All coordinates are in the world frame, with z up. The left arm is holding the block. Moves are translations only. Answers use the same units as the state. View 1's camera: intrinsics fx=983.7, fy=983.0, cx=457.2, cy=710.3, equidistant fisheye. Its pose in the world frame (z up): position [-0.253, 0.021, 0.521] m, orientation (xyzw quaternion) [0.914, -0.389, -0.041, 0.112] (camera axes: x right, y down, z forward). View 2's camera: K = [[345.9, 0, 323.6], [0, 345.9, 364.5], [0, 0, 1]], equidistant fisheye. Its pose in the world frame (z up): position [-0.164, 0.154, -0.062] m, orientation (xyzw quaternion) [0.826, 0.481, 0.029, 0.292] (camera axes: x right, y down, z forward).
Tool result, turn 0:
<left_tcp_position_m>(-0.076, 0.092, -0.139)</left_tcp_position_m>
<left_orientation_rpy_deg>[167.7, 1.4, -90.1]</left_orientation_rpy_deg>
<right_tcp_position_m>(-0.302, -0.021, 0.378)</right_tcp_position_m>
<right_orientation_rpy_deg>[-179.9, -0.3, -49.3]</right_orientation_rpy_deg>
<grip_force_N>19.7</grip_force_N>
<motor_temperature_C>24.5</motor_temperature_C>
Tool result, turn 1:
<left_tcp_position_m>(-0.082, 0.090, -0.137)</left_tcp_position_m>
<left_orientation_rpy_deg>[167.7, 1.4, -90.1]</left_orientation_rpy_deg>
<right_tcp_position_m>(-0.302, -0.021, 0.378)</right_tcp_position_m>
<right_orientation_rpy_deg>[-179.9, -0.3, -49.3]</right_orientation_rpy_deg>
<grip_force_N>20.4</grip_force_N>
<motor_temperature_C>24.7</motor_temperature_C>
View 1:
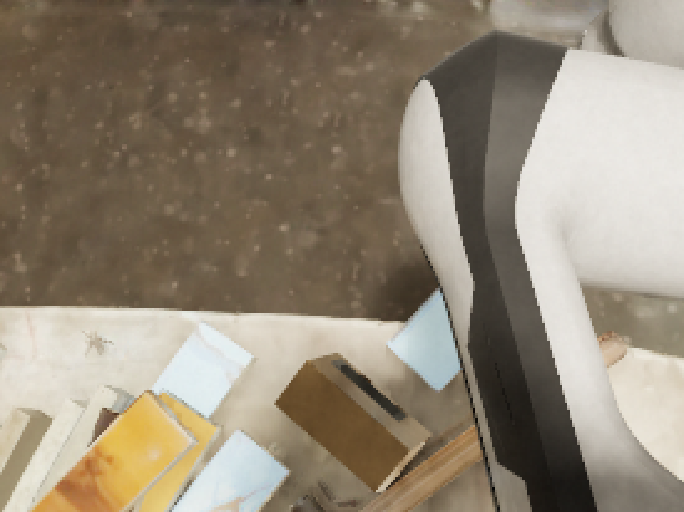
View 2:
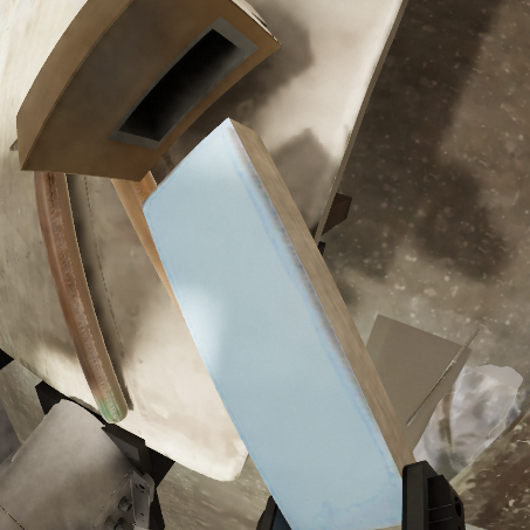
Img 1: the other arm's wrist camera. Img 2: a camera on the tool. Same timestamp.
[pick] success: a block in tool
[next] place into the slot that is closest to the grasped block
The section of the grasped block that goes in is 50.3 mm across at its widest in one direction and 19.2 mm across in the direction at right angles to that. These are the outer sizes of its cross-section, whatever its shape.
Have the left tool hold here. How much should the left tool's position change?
(0.000, 0.000, 0.000)
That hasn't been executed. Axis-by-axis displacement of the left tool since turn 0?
(-0.006, -0.002, 0.002)
